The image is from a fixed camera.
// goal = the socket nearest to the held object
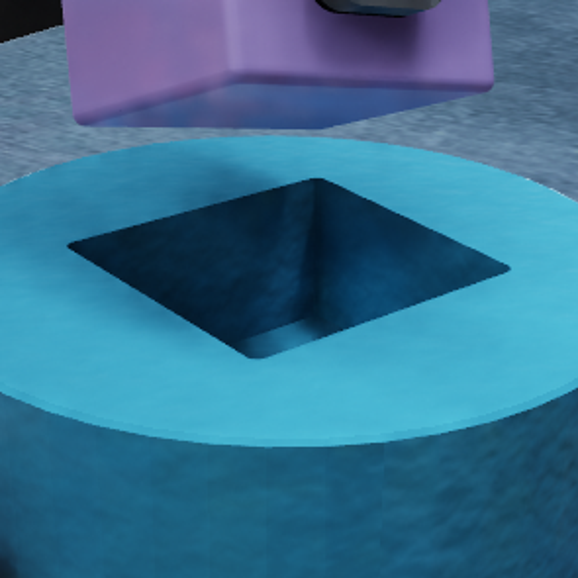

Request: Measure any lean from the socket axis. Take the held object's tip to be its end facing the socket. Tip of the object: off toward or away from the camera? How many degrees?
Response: Toward, 26.0°
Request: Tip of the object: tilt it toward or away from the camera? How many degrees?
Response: Away, 26.0°
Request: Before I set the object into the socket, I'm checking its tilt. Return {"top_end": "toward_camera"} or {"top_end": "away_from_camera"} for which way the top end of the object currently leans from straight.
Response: {"top_end": "away_from_camera"}
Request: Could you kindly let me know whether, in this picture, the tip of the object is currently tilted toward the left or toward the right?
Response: The tip is tilted toward the right.
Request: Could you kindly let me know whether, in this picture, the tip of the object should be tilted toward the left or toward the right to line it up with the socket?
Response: The tip should be tilted toward the left.
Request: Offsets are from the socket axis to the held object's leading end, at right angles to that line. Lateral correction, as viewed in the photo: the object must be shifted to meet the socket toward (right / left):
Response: Right
